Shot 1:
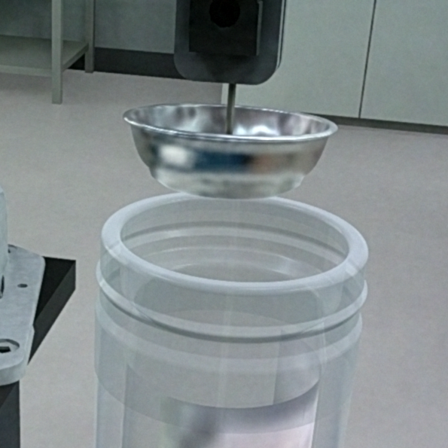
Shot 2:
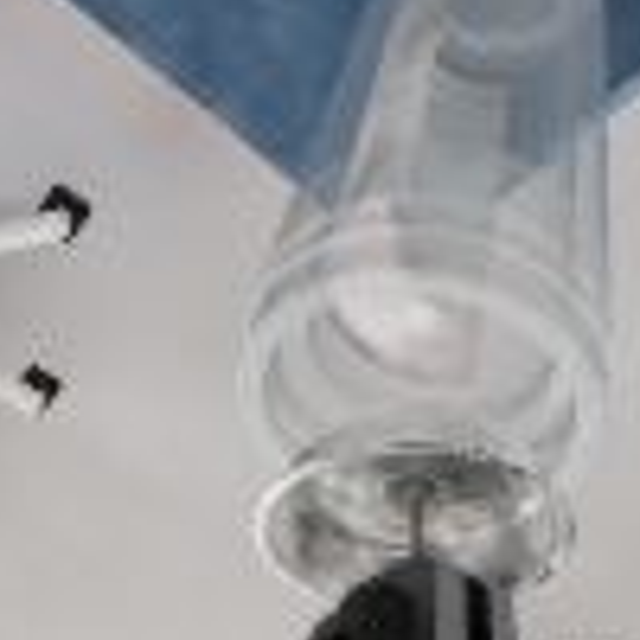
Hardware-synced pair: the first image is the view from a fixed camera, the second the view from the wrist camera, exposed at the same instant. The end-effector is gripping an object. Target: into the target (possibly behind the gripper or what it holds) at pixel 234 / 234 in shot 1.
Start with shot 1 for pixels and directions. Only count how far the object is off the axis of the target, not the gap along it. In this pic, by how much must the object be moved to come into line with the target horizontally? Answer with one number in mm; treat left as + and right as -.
-3.1 mm
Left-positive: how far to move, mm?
-3.1 mm
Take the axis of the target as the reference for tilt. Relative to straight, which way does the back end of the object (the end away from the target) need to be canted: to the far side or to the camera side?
Camera side
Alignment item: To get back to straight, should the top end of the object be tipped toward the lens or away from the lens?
The top end should be tipped 7° toward the lens.
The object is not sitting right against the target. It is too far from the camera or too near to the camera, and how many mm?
Too near to the camera, by 1.3 mm.
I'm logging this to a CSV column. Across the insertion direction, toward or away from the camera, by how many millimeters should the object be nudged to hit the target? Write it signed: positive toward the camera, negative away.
-1.3
